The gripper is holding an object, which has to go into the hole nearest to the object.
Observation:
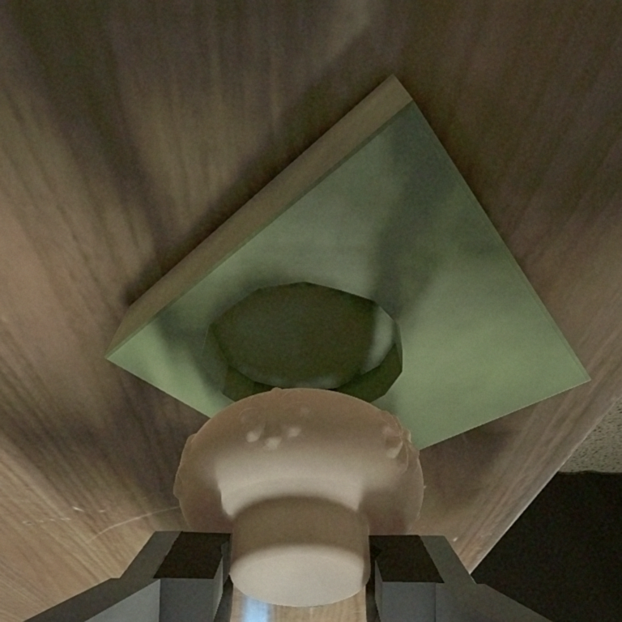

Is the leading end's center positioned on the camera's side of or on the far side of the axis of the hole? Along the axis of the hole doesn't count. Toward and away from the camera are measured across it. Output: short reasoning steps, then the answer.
Leading end at [302, 451], hole at [304, 363]
Gap along the axis ≈ 23.1 mm
Pushed straight in, it lands at [302, 375]
Its miss has a component of 12.6 px away from the camera
Scale that way ≈ 2.43 px/mm
Offset = 12.6 / 2.43 = 5.2 mm
=> far side

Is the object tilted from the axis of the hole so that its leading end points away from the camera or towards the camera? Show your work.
Leading end at [302, 451]
20 mm back along its center line: [300, 541]
If it were straight, that would be at [301, 544]
The difference has a component of 3.0 px towards the camera
At about 1.96 px/mm, that's 3.0 / 1.96 = 1.5 mm
Its back end leans asin(1.5 / 20) = 4° that way, so its leading end points away from the camera
=> away

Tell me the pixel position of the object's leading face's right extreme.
[400, 452]

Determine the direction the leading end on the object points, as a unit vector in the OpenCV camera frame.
[-0.01, -0.59, 0.81]

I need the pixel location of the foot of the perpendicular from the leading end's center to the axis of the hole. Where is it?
[303, 439]
